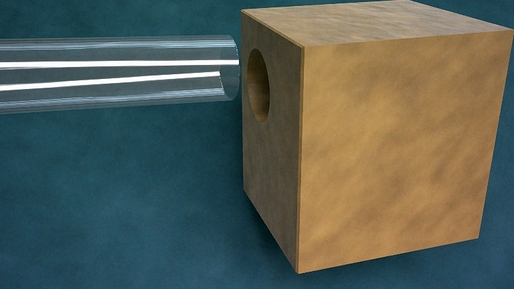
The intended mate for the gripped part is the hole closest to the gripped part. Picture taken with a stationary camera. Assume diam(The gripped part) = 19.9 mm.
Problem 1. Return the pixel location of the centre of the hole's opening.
(257, 86)

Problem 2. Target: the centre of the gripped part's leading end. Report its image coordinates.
(229, 67)

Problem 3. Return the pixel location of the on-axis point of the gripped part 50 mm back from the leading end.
(56, 74)

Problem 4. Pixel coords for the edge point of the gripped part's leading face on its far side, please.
(219, 69)

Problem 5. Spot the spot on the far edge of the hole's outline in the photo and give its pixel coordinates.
(247, 86)

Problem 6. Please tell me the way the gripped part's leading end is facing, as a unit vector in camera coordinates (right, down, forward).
[0.93, -0.09, 0.35]

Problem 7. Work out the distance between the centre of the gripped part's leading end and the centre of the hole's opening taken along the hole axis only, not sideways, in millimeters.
8.4 mm

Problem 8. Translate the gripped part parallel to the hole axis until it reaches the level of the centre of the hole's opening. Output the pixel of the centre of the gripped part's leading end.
(255, 65)

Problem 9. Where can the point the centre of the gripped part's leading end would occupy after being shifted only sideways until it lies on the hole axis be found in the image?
(231, 88)

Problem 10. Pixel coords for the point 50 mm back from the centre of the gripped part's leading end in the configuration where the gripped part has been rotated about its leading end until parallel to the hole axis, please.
(57, 82)

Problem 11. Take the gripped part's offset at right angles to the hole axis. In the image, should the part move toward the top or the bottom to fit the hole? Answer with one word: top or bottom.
bottom

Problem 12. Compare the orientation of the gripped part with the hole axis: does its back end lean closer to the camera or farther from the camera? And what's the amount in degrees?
Closer, 4.4°

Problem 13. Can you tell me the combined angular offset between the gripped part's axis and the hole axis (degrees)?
5.1°
